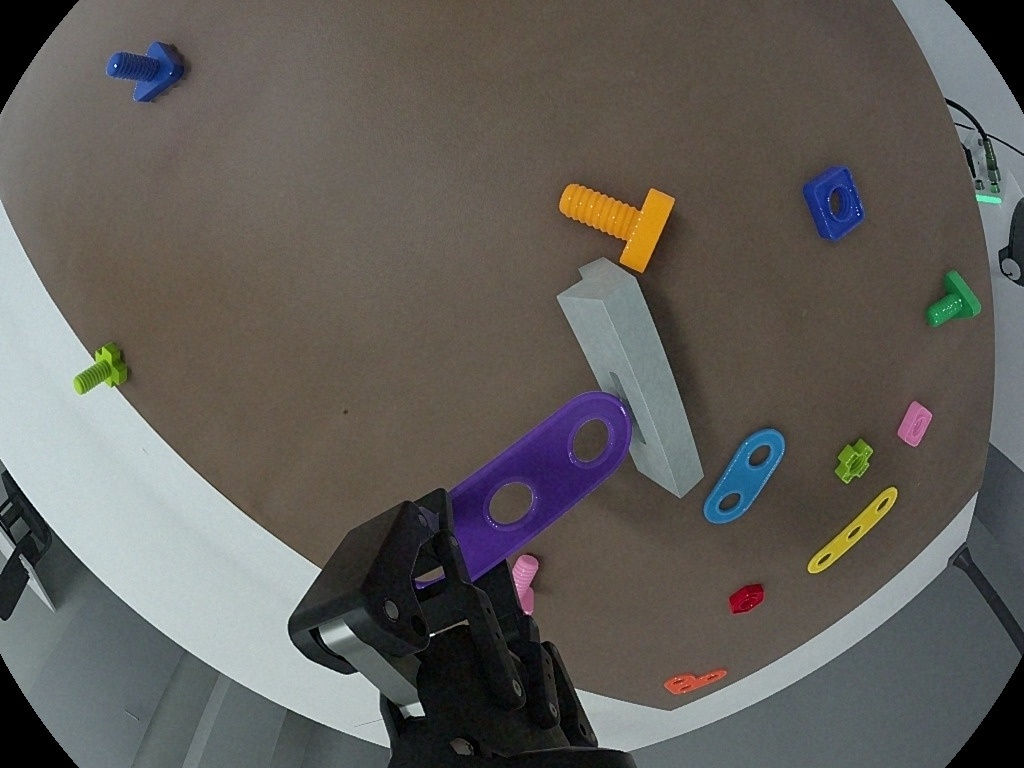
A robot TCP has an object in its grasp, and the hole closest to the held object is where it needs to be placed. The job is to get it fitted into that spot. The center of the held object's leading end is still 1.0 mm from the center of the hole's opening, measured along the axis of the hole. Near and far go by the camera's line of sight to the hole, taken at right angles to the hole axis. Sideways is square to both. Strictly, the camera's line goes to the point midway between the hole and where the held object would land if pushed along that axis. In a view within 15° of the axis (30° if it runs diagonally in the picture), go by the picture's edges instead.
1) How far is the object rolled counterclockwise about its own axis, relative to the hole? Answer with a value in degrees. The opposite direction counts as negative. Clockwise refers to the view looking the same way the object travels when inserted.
1.4
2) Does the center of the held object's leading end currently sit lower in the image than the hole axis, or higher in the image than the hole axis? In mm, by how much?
0.2 mm higher
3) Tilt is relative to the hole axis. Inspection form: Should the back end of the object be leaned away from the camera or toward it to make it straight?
The back end should be leaned 2.4° away from the camera.
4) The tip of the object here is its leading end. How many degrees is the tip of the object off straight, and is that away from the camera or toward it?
2.4°, away from the camera
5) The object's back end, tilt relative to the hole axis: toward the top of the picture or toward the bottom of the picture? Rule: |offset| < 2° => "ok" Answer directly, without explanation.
ok
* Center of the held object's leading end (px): [627, 410]
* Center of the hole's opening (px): [628, 409]
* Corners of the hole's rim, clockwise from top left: [608, 370], [616, 373], [647, 445], [638, 441]
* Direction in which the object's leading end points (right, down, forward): [0.79, -0.57, 0.22]
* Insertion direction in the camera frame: [0.81, -0.56, 0.17]
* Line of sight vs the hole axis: 68.7°
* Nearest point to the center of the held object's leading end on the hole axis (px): [627, 410]
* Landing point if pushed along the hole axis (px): [628, 409]
